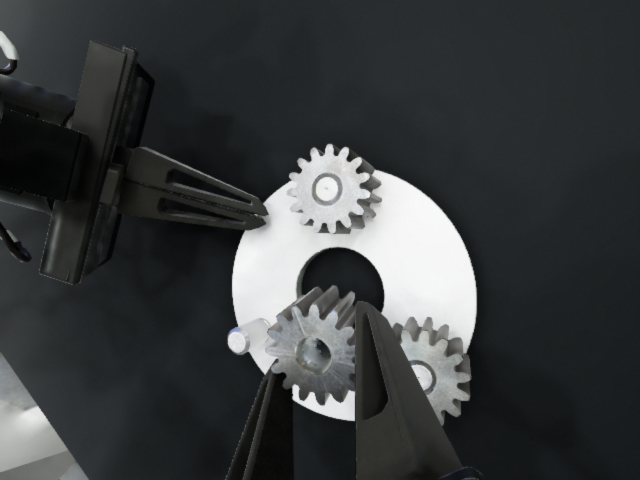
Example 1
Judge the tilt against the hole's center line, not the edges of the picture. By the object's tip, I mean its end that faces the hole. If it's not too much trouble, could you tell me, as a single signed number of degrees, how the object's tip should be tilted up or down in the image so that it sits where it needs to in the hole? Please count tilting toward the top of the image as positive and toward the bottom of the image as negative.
-8°
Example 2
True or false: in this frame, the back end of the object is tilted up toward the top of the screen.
False
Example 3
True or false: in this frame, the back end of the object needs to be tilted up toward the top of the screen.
True
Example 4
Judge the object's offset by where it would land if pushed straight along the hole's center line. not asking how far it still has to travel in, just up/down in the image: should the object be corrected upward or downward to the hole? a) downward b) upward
b
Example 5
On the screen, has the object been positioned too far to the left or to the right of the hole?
It has been positioned too far to the right.
